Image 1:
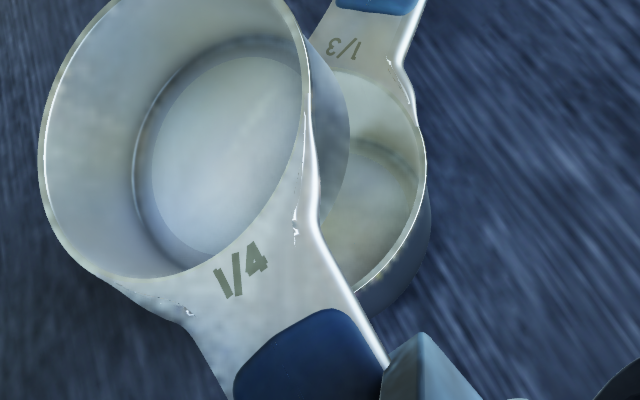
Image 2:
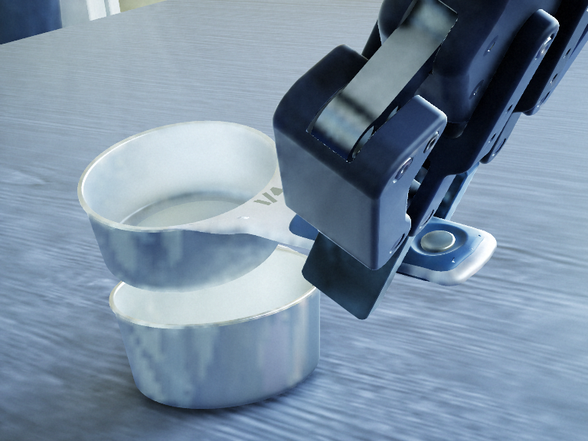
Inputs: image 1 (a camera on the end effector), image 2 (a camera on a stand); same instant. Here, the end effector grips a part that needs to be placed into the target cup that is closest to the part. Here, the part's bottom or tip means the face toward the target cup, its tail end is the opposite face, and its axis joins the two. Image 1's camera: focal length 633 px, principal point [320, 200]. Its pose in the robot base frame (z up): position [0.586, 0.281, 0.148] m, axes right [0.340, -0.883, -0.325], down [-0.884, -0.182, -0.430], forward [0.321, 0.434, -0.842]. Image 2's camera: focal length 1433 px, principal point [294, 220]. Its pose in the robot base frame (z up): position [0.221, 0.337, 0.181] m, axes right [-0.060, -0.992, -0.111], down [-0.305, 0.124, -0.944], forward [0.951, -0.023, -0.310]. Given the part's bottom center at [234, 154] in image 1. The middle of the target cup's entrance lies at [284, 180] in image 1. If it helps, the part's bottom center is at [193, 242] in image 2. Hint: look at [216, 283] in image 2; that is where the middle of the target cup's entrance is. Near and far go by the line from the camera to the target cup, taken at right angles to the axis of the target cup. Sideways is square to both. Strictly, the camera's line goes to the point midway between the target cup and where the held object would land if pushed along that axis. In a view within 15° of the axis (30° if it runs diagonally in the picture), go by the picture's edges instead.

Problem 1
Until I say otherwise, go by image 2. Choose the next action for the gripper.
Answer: Tilt the part's tail end 3° to the right and 14° away from the viewer, pivoting on its bottom. Shift the part 5.0 mm to the right and 2.1 mm away from the viewer. Then guide it straight in.
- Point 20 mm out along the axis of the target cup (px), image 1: [248, 136]
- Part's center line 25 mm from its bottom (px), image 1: [158, 117]
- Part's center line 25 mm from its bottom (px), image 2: [179, 171]
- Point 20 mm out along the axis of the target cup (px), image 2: [207, 221]
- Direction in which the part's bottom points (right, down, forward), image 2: [0.13, 0.83, 0.54]
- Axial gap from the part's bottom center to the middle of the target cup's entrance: 15.0 mm
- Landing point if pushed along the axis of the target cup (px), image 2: [200, 288]
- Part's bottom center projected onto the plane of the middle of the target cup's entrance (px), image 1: [263, 186]

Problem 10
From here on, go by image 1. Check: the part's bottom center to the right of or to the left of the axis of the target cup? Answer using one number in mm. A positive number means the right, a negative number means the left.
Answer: -4.6
